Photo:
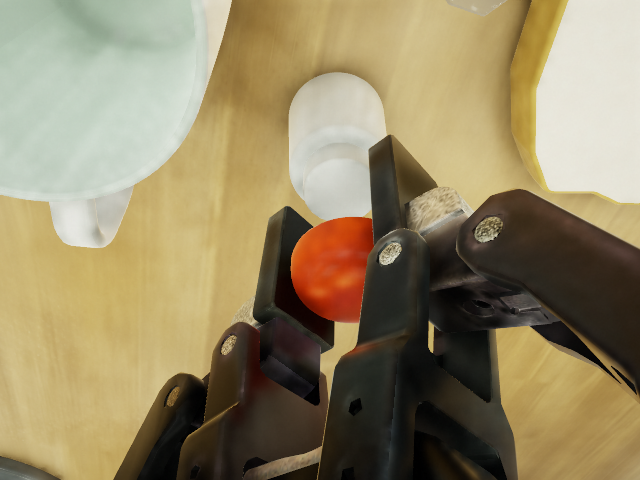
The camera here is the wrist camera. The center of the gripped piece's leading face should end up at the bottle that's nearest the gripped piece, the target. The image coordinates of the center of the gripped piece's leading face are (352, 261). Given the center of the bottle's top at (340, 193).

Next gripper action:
Tilt the gripped piece's tail end 2° to the right and 5° toward the viewer, pivoting on its leading end. Shift the gripped piece 2 mm to the left and 1 mm toward the viewer. Then guide it straight on.
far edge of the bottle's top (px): (343, 224)
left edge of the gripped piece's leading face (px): (291, 264)
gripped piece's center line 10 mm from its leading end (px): (353, 292)
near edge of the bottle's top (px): (338, 158)
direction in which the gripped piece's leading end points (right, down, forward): [0.03, -0.69, 0.73]
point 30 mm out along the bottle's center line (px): (345, 260)
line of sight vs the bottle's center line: 33°
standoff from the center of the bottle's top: 29 mm
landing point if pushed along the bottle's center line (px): (347, 196)
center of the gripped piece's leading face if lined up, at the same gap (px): (345, 258)
